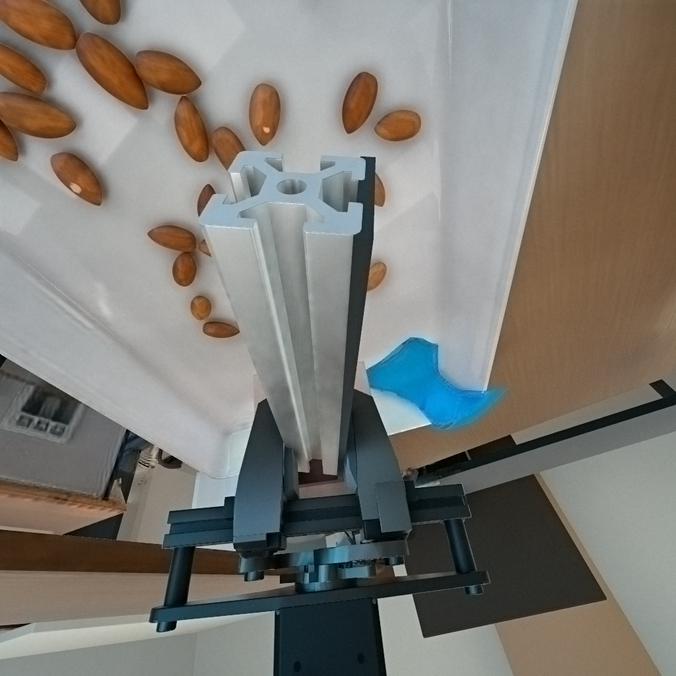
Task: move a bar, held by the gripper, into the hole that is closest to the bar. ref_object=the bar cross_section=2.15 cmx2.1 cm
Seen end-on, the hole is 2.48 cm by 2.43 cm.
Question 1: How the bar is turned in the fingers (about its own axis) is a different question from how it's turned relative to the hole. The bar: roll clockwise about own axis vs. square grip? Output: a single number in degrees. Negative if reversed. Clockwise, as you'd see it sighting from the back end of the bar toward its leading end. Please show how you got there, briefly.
Across its leading end, its midline runs from (297, 448) to (344, 452)
Square in the fingers, that would run from (297, 452) to (344, 448)
So it's rolled about 10° clockwise
Final answer: 10

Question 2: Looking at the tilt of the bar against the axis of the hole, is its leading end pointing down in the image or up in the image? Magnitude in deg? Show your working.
Leading end at (320, 450)
50 mm back along its center line: (316, 404)
If it were straight, that would be at (321, 419)
The difference has a component of 14.9 px up in the image
At about 3.05 px/mm, that's 14.9 / 3.05 = 4.9 mm
Its back end leans asin(4.9 / 50) = 6° that way, so its leading end points down in the image
Final answer: down, 6 degrees

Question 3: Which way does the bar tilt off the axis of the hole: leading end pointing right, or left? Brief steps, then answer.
Leading end at (320, 450)
50 mm back along its center line: (316, 404)
If it were straight, that would be at (321, 419)
The difference has a component of 5.1 px left
At about 3.11 px/mm, that's 5.1 / 3.11 = 1.6 mm
Its back end leans asin(1.6 / 50) = 2° that way, so its leading end points right
Final answer: right

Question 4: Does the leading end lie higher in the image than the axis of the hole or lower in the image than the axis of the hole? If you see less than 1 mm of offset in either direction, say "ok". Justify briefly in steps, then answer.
Leading end at (320, 450), hole at (312, 456)
Gap along the axis ≈ 15.0 mm
Pushed straight in, it lands at (320, 456)
Its miss has a component of 0.6 px up in the image
Scale that way ≈ 2.12 px/mm
Offset = 0.6 / 2.12 = 0.3 mm
Final answer: ok

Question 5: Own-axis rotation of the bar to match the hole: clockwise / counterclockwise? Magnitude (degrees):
counterclockwise, 14 degrees
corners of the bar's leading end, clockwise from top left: (300, 425), (345, 429), (342, 476), (293, 472)
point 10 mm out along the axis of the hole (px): (312, 452)
